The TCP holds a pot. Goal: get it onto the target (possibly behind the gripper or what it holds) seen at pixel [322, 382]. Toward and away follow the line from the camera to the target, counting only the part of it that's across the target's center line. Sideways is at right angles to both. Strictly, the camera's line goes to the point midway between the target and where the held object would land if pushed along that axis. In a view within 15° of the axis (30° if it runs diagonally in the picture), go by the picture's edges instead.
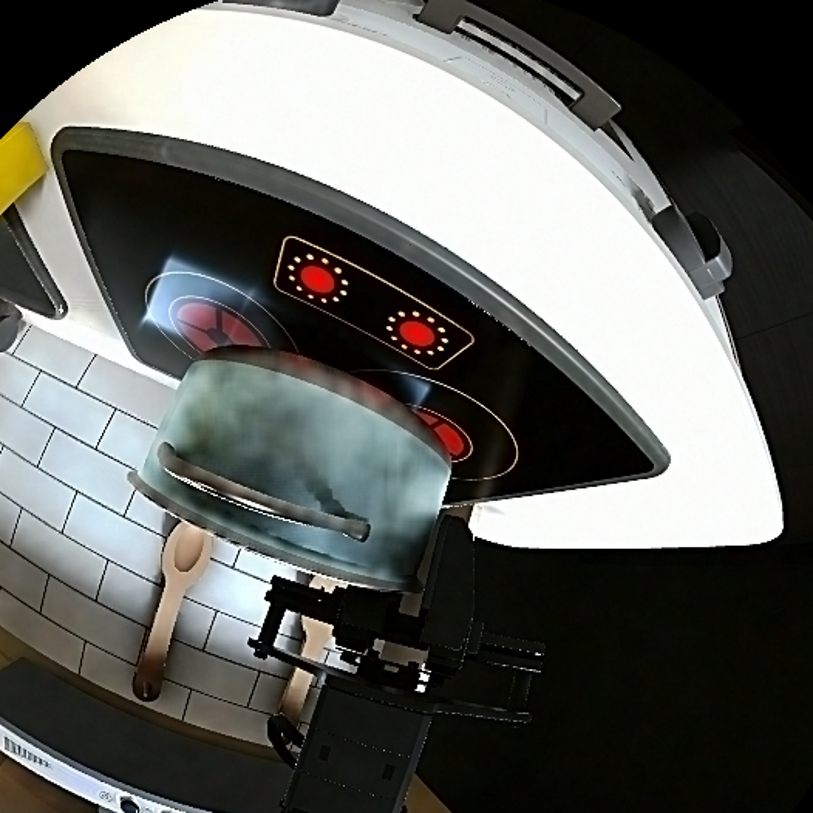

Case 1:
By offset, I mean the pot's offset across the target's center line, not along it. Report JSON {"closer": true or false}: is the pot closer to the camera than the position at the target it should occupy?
{"closer": true}

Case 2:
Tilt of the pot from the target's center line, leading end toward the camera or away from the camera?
Toward
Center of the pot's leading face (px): (325, 407)
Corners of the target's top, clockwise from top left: (57, 147), (659, 470), (444, 504), (138, 360)
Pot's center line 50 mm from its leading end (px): (278, 524)
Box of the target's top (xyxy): [57, 147, 659, 504]
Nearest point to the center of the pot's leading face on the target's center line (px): (304, 418)
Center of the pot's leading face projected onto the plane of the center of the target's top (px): (345, 367)
